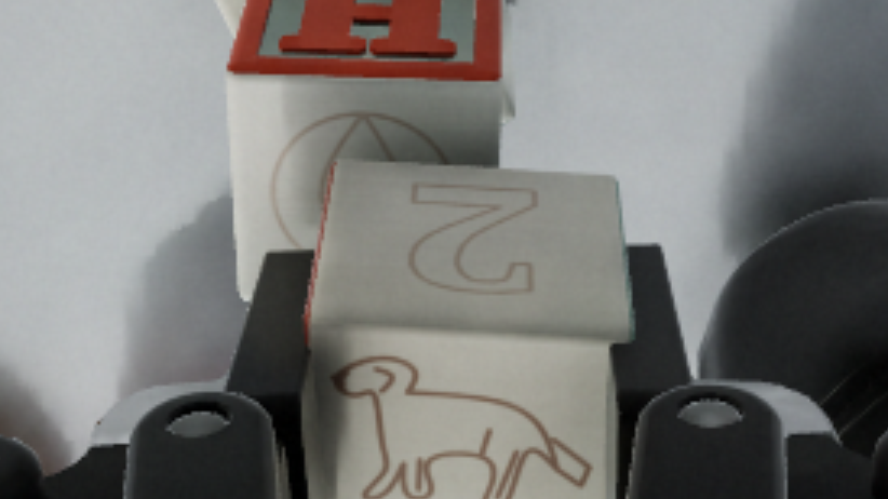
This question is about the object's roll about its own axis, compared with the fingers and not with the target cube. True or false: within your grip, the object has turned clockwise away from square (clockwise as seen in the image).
True
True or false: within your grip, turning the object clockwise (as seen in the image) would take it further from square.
True
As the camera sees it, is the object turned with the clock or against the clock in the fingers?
with
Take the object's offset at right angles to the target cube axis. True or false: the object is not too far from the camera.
False
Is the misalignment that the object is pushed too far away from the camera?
Yes
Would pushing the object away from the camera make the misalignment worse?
Yes
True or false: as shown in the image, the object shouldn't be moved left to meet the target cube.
False
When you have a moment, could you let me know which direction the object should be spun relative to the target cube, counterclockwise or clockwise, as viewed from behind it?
Counterclockwise
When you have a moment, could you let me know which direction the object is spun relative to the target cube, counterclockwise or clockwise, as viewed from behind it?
Clockwise
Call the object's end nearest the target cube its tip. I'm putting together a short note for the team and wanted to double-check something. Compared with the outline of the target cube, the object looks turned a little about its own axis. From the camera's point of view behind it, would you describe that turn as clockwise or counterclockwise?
Clockwise
